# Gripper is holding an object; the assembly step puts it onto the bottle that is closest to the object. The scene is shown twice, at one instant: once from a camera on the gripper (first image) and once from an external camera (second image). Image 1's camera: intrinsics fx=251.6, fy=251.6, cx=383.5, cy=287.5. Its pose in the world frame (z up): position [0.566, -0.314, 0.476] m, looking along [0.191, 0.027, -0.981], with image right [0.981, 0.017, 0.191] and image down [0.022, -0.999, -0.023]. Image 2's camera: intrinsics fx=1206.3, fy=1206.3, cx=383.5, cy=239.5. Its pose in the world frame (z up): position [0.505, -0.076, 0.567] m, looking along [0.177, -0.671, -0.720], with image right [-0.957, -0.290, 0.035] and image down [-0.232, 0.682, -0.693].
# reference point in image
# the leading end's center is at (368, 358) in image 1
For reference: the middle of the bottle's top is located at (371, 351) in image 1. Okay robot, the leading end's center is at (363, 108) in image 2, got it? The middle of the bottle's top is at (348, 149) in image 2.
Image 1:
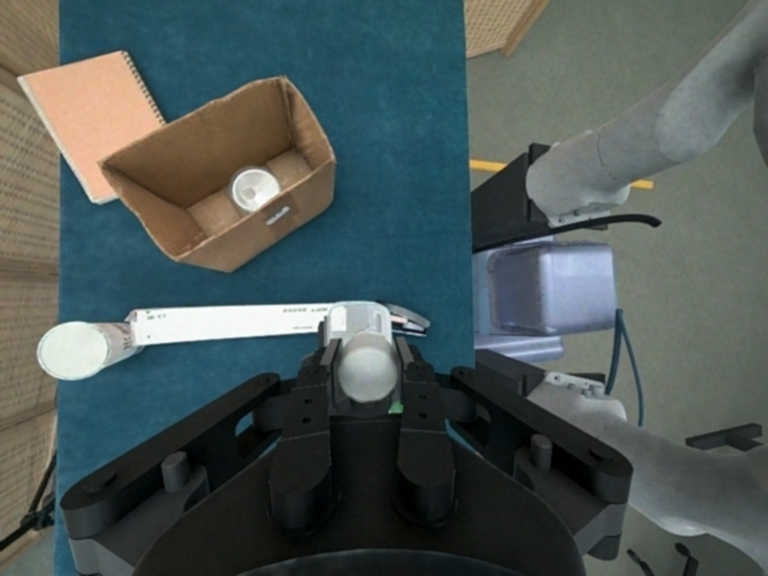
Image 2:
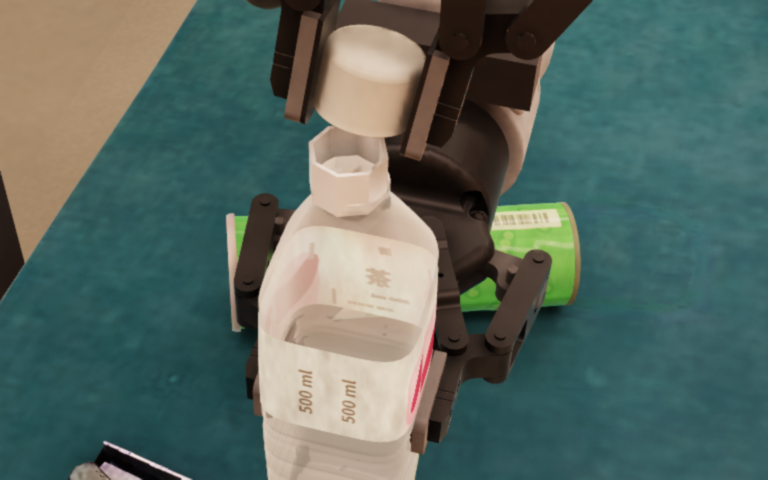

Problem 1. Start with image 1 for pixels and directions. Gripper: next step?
Tilt the object's rear end 7.6 deg right and 10.7 deg up in the image, pivoting on its leading end. Move the object 4.7 mm right. Then slide it straight on.
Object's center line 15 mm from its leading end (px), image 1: (367, 371)
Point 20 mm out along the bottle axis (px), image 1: (376, 359)
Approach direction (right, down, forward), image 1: [-0.19, 0.02, 0.98]
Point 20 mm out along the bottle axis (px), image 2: (349, 101)
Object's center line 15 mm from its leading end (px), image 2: (373, 66)
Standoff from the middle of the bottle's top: 18.6 mm
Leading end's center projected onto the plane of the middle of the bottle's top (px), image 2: (362, 153)
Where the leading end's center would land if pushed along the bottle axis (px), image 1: (364, 351)
